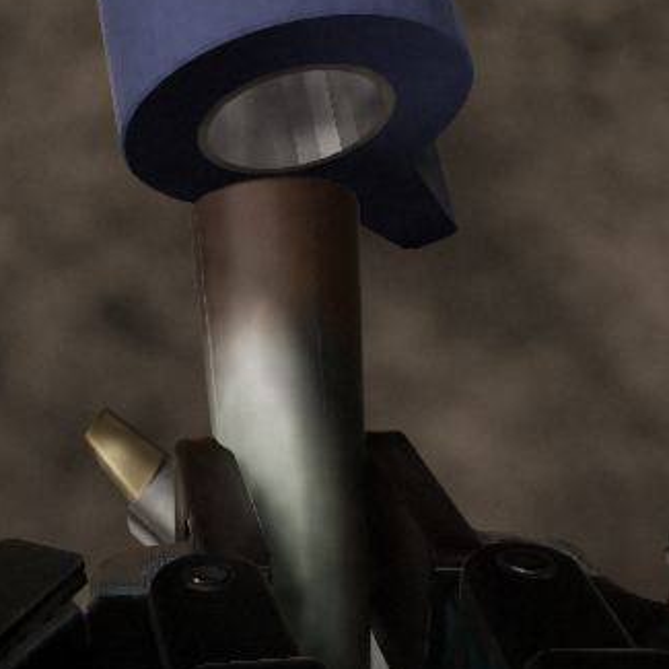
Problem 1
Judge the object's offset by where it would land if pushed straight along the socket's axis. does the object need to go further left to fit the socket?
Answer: no
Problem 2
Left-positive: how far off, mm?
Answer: 5.4 mm
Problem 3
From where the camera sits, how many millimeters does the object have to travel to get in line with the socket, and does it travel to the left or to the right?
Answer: 5.4 mm, to the right
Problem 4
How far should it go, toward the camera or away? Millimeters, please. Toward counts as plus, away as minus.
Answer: -6.2 mm
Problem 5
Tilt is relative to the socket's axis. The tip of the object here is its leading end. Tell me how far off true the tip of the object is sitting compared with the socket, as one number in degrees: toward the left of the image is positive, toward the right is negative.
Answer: -7°
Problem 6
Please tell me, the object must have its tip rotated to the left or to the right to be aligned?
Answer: To the left.
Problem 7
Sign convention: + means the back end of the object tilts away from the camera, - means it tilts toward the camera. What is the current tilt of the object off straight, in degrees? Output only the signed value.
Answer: +5
